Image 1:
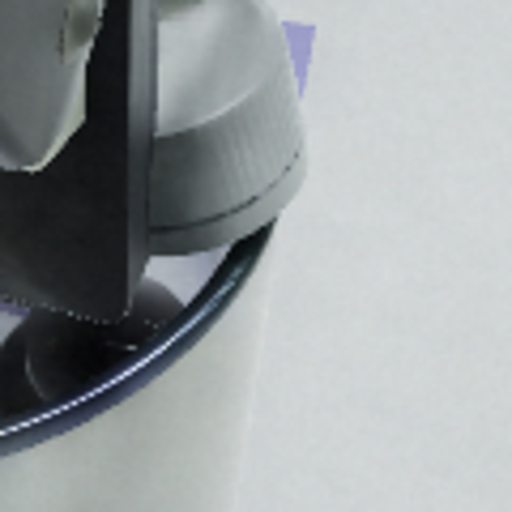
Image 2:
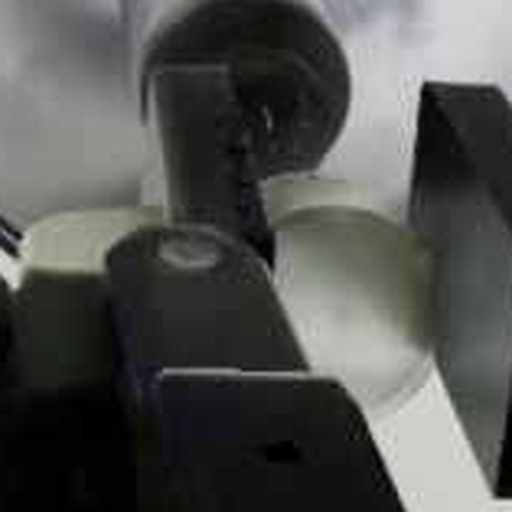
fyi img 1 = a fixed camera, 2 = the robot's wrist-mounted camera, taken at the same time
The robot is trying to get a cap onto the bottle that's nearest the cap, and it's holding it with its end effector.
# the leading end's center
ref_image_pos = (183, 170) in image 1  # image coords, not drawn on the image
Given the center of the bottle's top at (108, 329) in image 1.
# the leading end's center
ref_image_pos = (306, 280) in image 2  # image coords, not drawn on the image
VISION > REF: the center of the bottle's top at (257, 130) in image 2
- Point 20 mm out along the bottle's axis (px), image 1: (114, 188)
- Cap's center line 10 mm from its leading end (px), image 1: (160, 84)
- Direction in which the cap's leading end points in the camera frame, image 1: [0.33, 0.70, 0.63]
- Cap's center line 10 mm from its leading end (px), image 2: (324, 308)
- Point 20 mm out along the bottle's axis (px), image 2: (286, 218)
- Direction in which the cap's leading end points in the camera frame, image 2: [0.02, -0.09, 1.00]
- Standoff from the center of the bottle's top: 2.23 cm
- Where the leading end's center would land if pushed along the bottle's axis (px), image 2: (272, 177)
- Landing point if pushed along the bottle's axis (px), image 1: (169, 329)
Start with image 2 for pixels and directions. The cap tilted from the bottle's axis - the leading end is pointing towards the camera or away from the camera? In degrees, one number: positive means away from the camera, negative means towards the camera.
14
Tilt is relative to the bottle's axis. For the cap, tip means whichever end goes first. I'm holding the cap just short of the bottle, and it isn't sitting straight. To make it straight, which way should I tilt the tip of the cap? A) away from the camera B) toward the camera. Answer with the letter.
B
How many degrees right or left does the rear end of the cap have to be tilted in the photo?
4° left.
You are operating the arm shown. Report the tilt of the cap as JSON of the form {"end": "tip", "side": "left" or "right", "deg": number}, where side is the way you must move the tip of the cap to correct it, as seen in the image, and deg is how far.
{"end": "tip", "side": "right", "deg": 4}
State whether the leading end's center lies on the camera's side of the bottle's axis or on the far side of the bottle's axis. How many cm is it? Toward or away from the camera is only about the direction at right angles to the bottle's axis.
Far side, 0.59 cm
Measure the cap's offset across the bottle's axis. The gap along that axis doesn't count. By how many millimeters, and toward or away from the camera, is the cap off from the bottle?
5.9 mm away from the camera.
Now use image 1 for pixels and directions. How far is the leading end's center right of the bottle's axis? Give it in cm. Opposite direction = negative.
0.59
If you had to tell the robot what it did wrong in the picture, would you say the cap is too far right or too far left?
I'd say it's too far right.
